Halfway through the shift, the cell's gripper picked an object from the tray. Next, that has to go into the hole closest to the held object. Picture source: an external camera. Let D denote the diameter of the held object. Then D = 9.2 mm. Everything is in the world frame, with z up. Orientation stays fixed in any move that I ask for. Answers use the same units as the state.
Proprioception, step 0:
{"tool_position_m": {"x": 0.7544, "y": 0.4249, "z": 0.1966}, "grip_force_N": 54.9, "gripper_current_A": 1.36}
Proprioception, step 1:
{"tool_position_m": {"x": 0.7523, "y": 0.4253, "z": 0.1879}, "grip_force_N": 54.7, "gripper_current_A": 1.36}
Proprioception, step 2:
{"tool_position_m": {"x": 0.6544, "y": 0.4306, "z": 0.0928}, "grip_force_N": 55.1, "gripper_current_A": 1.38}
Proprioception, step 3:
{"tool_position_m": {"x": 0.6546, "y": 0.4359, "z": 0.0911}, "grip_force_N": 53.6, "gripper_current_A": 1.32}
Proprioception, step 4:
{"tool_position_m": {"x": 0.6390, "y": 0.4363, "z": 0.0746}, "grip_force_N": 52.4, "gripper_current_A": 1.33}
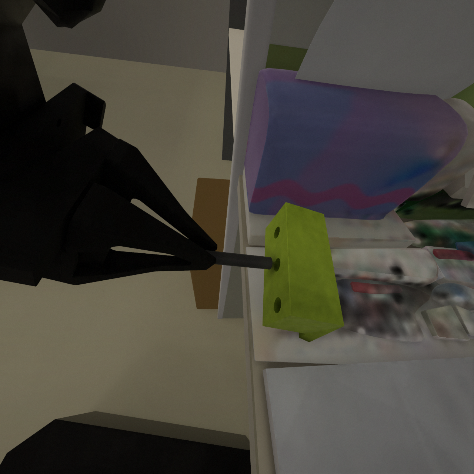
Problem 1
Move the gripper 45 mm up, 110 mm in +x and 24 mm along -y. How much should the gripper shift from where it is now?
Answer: {"x": 0.1100, "y": -0.0240, "z": 0.0450}
